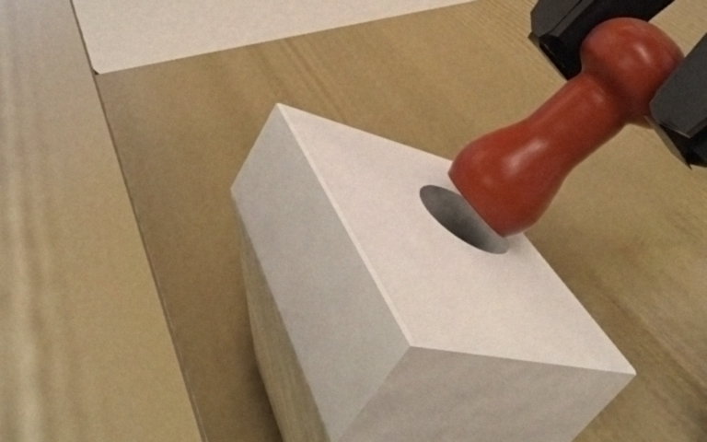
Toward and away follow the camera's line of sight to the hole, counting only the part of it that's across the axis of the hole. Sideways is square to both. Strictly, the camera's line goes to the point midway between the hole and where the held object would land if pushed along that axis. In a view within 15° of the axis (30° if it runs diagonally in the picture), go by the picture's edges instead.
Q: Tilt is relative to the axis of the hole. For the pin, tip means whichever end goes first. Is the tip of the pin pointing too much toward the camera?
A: Yes

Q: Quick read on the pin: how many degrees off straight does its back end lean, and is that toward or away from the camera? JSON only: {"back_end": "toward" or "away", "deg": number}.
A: {"back_end": "away", "deg": 14}

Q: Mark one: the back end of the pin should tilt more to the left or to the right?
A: left

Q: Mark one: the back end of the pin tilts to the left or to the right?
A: right
